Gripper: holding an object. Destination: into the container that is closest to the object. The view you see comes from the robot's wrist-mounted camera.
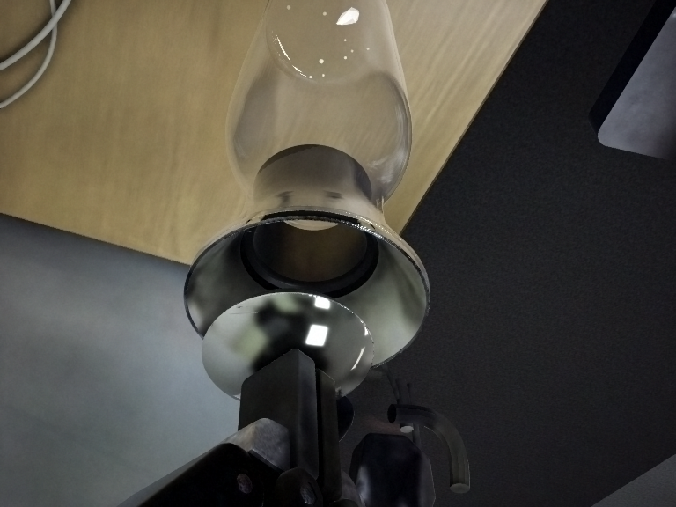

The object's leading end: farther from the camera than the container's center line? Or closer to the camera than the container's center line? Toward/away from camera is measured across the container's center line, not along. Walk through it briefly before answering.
Leading end at (289, 339), container at (308, 310)
Gap along the axis ≈ 17.7 mm
Pushed straight in, it lands at (292, 296)
Its miss has a component of 12.1 px closer to the camera
Scale that way ≈ 2.02 px/mm
Offset = 12.1 / 2.02 = 6.0 mm
So: Closer

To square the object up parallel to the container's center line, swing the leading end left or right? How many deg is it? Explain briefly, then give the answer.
Leading end at (289, 339)
10 mm back along its center line: (288, 364)
If it were straight, that would be at (286, 366)
The difference has a component of 2.1 px right
At about 3.42 px/mm, that's 2.1 / 3.42 = 0.6 mm
Its tail end leans asin(0.6 / 10) = 3° that way, so its leading end points left
So: 3° right

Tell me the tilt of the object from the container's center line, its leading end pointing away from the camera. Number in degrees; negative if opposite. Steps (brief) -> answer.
Leading end at (289, 339)
10 mm back along its center line: (288, 364)
If it were straight, that would be at (286, 366)
The difference has a component of 2.0 px closer to the camera
At about 2.04 px/mm, that's 2.0 / 2.04 = 1.0 mm
Its tail end leans asin(1.0 / 10) = 6° that way, so its leading end points farther from the camera
So: 6

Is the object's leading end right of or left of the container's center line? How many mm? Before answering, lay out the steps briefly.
Leading end at (289, 339), container at (308, 310)
Gap along the axis ≈ 17.7 mm
Pushed straight in, it lands at (292, 296)
Its miss has a component of 16.2 px left
Scale that way ≈ 3.01 px/mm
Offset = 16.2 / 3.01 = 5.4 mm
So: 5.4 mm left
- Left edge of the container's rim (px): (189, 302)
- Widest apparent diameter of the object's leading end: 145 px
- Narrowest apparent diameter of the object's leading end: 101 px
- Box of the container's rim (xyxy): [189, 220, 425, 378]
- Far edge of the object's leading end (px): (286, 386)
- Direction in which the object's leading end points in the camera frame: [-0.06, -0.61, 0.79]
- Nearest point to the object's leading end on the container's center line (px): (305, 352)
